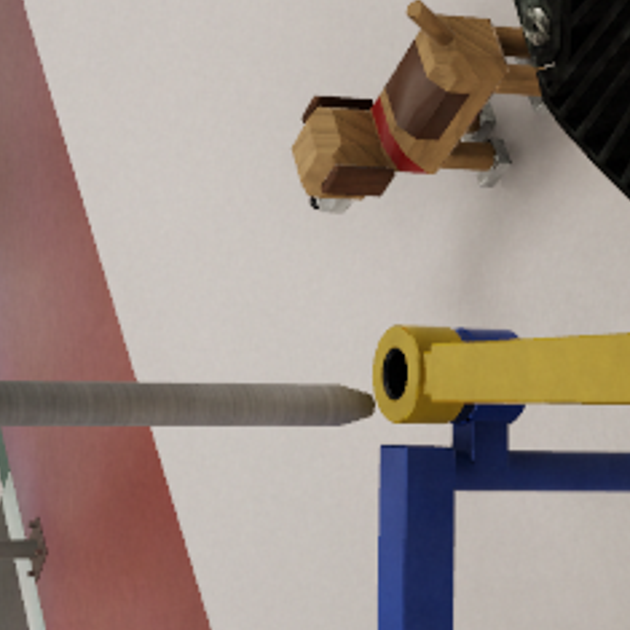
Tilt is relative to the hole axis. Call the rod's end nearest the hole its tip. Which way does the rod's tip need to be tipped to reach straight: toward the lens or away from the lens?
Toward the lens, by 6°.
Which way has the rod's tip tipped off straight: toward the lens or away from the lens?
Away from the lens, by 6°.
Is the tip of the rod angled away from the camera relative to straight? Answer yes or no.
yes
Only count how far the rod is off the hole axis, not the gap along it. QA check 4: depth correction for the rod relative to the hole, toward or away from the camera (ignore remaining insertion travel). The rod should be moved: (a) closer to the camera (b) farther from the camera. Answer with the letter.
a
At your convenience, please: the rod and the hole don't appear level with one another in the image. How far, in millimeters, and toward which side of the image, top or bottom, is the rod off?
Toward the bottom, 5 mm
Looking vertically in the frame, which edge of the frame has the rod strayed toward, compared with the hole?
The bottom edge
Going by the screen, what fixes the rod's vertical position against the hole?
Bring it higher
